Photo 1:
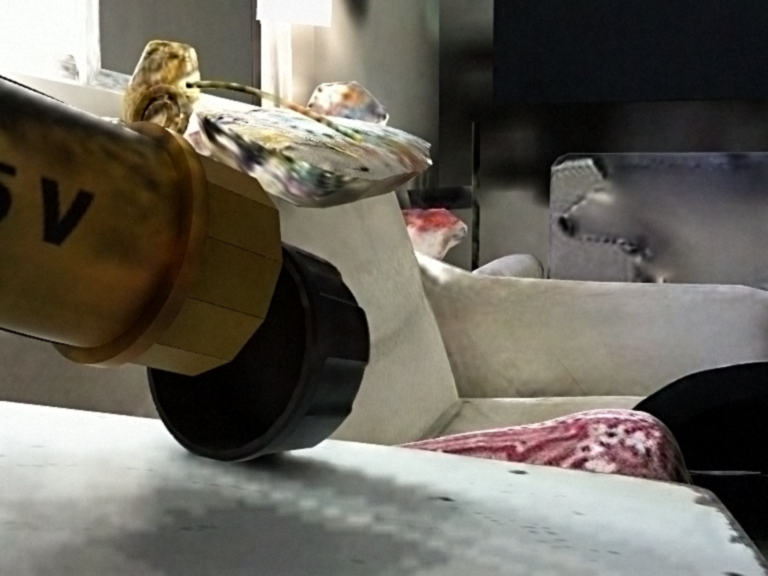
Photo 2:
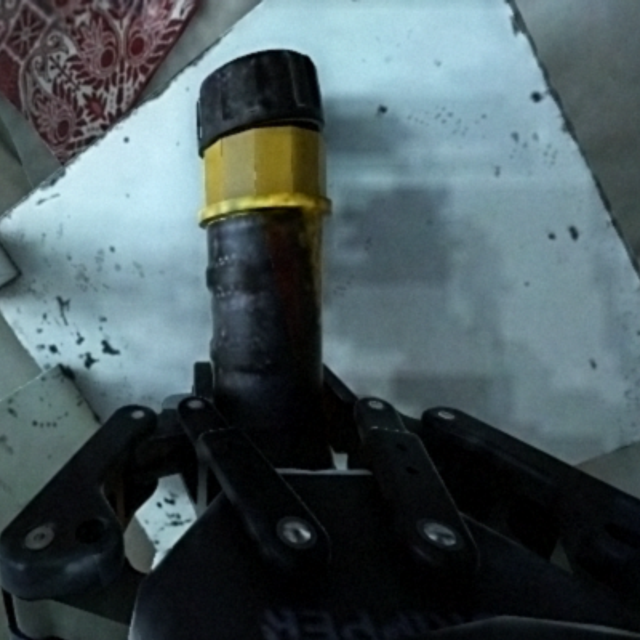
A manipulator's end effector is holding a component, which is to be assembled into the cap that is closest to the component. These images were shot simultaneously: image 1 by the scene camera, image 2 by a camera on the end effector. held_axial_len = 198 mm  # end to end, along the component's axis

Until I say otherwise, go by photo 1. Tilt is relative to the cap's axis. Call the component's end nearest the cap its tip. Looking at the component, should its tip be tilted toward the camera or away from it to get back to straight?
away

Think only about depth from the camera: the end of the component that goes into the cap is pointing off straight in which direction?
Toward the camera

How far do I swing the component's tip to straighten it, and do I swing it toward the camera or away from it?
5.5°, away from the camera

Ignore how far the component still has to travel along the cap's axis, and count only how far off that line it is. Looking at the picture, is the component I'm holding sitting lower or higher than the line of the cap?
higher

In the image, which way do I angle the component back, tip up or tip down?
Tip up
